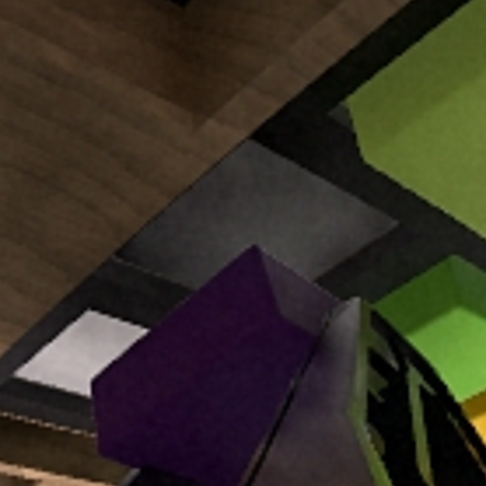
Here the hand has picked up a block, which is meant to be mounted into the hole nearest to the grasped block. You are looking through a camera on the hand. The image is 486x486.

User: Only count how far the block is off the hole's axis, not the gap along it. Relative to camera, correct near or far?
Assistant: Near
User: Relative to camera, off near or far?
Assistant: Far
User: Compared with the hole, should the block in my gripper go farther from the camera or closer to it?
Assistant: It should go closer to the camera.
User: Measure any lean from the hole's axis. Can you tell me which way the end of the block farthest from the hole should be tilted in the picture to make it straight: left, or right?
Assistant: Left
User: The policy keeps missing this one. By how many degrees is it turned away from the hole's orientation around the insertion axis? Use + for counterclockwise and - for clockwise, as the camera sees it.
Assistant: -7°
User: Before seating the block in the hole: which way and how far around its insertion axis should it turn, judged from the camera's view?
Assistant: counterclockwise 7°
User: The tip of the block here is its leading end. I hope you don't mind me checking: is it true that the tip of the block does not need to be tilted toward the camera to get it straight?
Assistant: No
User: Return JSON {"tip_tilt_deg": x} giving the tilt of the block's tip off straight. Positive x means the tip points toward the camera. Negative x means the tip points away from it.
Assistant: {"tip_tilt_deg": -10}
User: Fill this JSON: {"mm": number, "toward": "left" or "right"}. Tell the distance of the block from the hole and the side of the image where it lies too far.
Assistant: {"mm": 3.0, "toward": "left"}
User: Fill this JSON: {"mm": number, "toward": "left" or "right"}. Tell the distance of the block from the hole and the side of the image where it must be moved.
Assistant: {"mm": 3.0, "toward": "right"}
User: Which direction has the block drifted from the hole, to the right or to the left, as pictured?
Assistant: It has drifted to the left.
